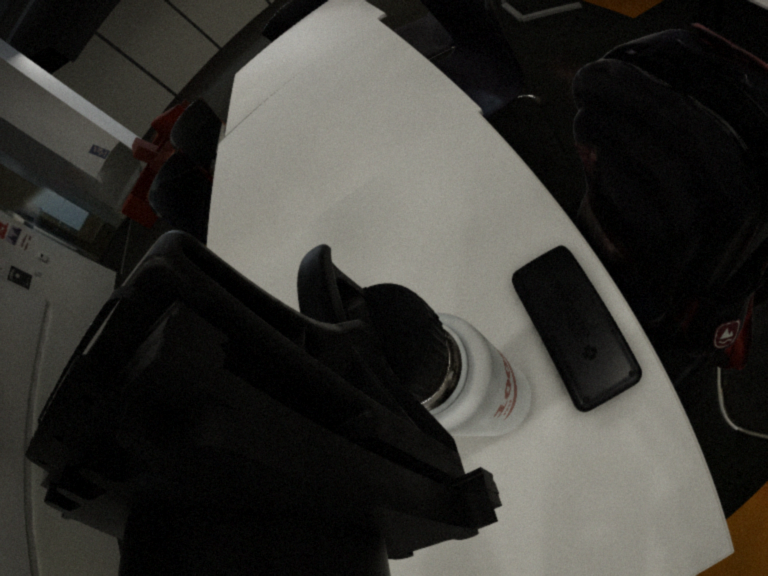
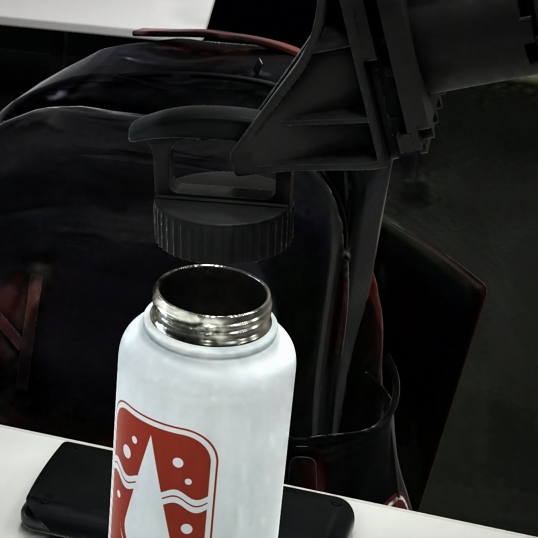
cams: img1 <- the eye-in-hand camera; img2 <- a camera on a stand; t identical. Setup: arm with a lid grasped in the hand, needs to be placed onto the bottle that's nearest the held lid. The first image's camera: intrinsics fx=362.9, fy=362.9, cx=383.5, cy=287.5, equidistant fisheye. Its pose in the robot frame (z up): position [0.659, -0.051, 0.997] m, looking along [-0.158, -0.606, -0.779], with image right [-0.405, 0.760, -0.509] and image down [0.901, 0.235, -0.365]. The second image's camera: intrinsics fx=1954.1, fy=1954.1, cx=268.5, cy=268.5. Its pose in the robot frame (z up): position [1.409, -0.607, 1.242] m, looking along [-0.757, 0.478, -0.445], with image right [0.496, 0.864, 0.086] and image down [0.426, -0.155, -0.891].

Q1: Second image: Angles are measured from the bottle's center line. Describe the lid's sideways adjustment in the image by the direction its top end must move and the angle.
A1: Right, 4°
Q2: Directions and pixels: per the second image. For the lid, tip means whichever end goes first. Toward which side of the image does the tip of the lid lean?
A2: Right
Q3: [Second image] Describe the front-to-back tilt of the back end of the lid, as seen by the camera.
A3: Leaning away from the camera
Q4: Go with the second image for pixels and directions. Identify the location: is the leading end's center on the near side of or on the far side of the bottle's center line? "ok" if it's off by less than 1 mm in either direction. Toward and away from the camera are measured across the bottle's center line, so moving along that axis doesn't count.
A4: Far side
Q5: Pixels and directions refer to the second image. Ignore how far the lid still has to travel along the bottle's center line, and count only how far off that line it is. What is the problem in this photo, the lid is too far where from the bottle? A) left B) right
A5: B
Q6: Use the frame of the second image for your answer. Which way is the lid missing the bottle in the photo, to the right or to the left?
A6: It's missing it to the right.
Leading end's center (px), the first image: (391, 353)
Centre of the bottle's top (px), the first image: (407, 362)
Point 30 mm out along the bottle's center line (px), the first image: (383, 352)
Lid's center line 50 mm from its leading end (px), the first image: (335, 321)
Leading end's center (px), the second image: (223, 236)
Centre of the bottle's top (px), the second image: (213, 289)
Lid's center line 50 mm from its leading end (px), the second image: (224, 142)
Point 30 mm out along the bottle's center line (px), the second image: (217, 235)
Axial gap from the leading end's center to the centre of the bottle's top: 28.6 mm
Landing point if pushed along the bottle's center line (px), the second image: (219, 287)
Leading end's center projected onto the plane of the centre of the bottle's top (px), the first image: (413, 363)
